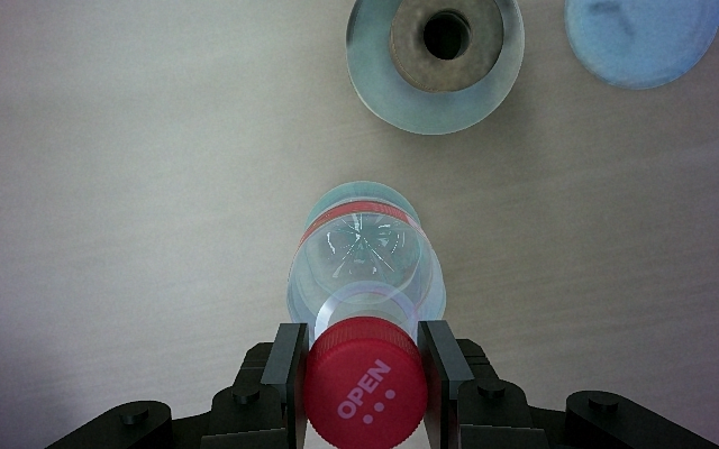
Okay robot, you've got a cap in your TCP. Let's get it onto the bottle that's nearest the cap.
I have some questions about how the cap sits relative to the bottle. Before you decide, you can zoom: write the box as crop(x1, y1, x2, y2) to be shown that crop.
crop(230, 209, 470, 449)
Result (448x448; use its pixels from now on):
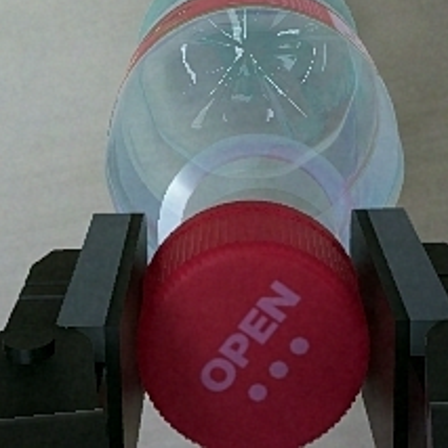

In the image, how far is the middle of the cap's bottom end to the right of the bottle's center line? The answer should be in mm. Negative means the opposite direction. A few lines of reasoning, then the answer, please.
Leading end at (250, 303), bottle at (258, 231)
Gap along the axis ≈ 32.4 mm
Pushed straight on, it lands at (247, 218)
Its miss has a component of 9.8 px to the left
Scale that way ≈ 6.27 px/mm
Offset = 9.8 / 6.27 = 1.6 mm
=> -1.6

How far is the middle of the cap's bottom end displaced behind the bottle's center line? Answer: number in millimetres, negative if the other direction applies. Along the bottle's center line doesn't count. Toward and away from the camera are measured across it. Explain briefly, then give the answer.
Leading end at (250, 303), bottle at (258, 231)
Gap along the axis ≈ 32.4 mm
Pushed straight on, it lands at (247, 218)
Its miss has a component of 14.3 px toward the viewer
Scale that way ≈ 5.92 px/mm
Offset = 14.3 / 5.92 = 2.4 mm
=> -2.4

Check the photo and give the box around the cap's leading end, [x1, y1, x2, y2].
[141, 200, 359, 404]

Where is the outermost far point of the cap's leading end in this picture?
(255, 404)

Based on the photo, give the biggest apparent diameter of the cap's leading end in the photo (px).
219

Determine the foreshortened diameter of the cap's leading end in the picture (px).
204

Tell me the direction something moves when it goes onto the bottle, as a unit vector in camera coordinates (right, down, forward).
[-0.01, -0.19, 0.98]

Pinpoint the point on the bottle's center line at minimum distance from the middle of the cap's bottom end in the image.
(263, 320)

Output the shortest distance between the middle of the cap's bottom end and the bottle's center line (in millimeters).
2.9
